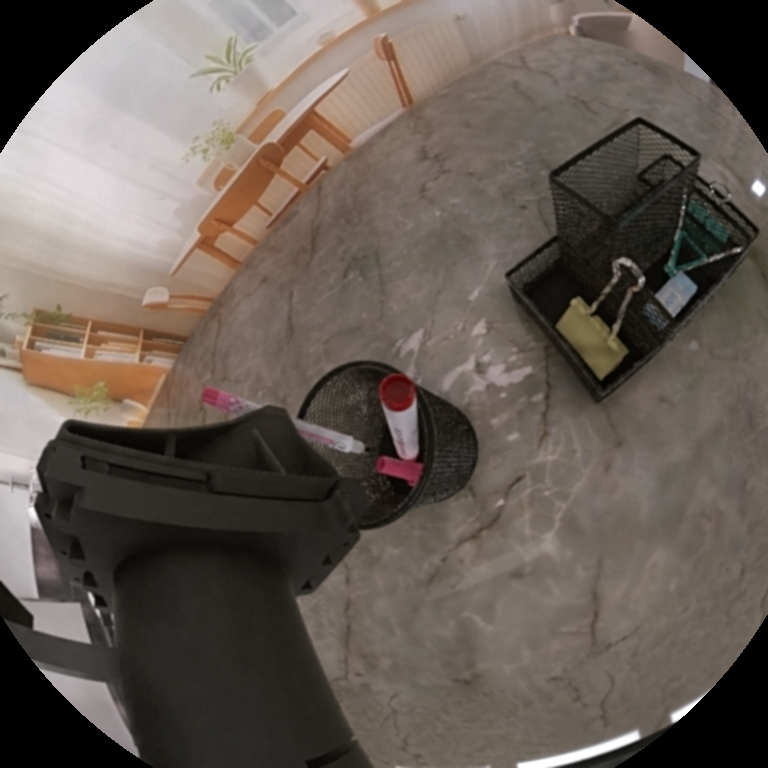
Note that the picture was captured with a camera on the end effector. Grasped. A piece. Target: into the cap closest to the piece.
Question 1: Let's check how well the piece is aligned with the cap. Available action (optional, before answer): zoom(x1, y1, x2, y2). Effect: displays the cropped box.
zoom(310, 390, 410, 490)
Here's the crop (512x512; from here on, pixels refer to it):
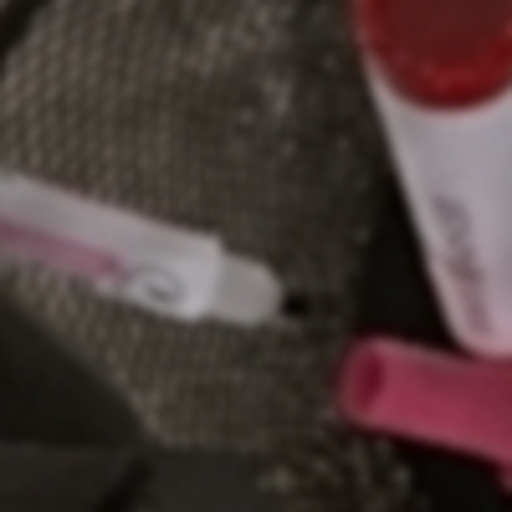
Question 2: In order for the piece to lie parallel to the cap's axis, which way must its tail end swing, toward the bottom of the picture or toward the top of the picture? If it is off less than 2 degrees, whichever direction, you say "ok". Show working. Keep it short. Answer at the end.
Leading end at [311, 312]
30 mm back along its center line: [89, 244]
If it were straight, that would be at [90, 250]
The difference has a component of 5.8 px toward the top of the picture
At about 8.53 px/mm, that's 5.8 / 8.53 = 0.7 mm
Its tail end leans asin(0.7 / 30) = 1° that way, so its leading end points toward the bottom of the picture
Answer: ok
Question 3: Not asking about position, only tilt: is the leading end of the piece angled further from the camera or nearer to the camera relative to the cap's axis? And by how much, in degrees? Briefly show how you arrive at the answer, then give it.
Leading end at [311, 312]
30 mm back along its center line: [89, 244]
If it were straight, that would be at [90, 250]
The difference has a component of 2.3 px further from the camera
At about 2.84 px/mm, that's 2.3 / 2.84 = 0.8 mm
Its tail end leans asin(0.8 / 30) = 2° that way, so its leading end points nearer to the camera
Answer: nearer, 2 degrees
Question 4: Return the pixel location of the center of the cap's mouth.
[362, 379]
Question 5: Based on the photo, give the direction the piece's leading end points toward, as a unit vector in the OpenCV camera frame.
[0.84, 0.35, 0.41]
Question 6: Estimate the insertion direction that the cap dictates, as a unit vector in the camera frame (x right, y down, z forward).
[0.84, 0.33, 0.44]
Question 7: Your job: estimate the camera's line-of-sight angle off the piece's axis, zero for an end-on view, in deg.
64 degrees
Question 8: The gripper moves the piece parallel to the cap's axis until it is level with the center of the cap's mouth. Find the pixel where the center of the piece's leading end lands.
[374, 329]
